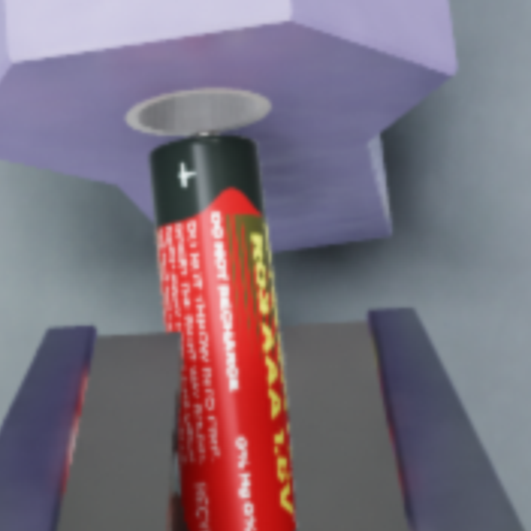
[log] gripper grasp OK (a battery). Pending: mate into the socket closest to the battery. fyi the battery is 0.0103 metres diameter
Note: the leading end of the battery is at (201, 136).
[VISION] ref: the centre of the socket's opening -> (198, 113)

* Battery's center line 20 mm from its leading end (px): (224, 350)
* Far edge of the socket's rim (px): (200, 131)
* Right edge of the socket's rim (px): (259, 107)
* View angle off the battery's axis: 78°
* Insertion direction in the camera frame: [-0.09, -0.94, 0.32]
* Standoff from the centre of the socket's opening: 2.4 mm
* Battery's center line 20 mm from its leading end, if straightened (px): (221, 347)
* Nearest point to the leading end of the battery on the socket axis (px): (200, 137)
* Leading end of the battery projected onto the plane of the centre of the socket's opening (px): (199, 111)
